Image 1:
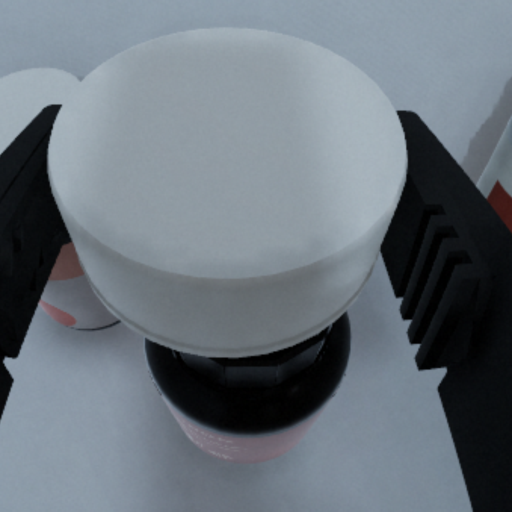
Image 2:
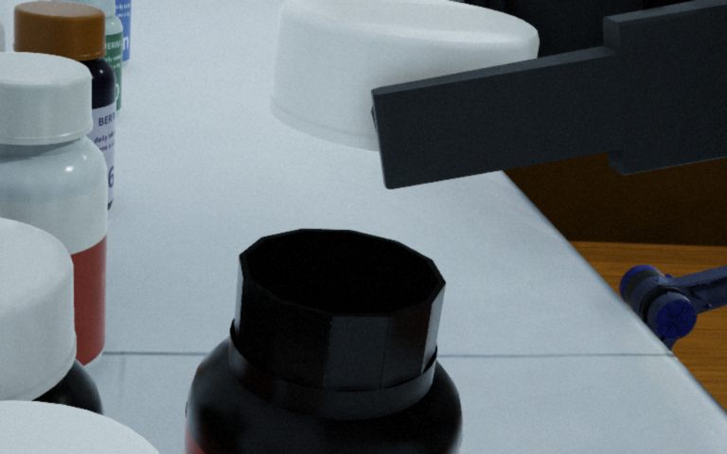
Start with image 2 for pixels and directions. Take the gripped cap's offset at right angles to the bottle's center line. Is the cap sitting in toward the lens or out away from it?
in

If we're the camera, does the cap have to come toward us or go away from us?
away from us

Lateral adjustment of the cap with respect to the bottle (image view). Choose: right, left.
Left

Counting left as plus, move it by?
7.1 mm

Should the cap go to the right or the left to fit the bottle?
It should go to the left.
